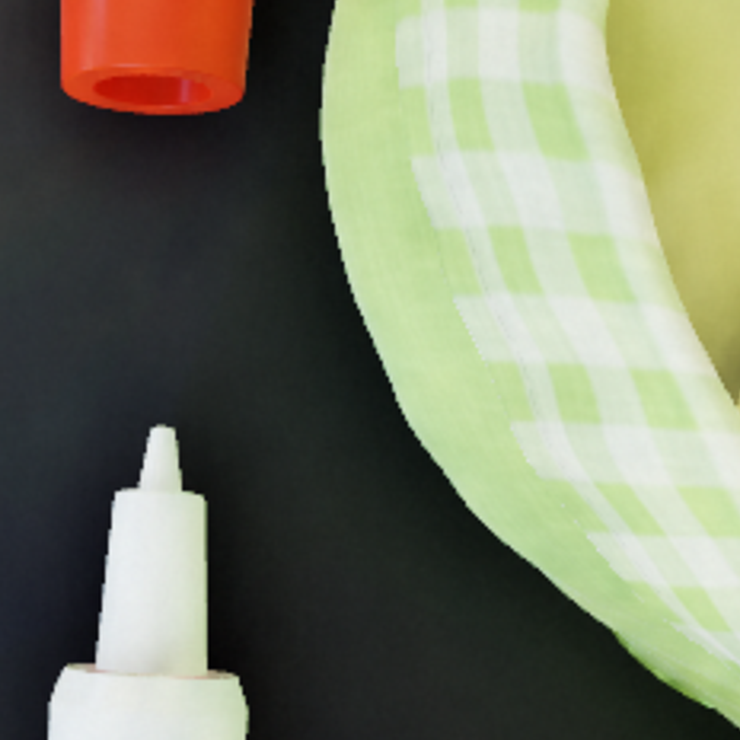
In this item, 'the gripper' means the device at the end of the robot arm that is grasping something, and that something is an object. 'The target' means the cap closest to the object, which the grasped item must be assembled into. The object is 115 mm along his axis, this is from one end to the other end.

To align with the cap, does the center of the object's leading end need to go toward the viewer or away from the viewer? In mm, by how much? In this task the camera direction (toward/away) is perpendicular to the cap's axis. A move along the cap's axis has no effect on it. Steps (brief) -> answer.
Leading end at (163, 427), cap at (152, 91)
Gap along the axis ≈ 30.8 mm
Pushed straight in, it lands at (179, 99)
Its miss has a component of 6.9 px away from the viewer
Scale that way ≈ 2.96 px/mm
Offset = 6.9 / 2.96 = 2.3 mm
Answer: 2.3 mm toward
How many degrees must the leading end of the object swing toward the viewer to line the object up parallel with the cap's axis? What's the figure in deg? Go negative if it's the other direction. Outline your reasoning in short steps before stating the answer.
If it were straight, the object would be seen about 89° from end-on
It's seen about 82° from end-on
Its back end leans 89 - 82 = 7° toward the viewer, so its leading end points away from the viewer
Answer: +7
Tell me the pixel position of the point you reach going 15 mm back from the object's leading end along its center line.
(155, 592)
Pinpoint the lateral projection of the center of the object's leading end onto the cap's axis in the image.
(136, 425)
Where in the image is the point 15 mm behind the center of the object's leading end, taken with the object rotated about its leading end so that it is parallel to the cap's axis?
(154, 590)
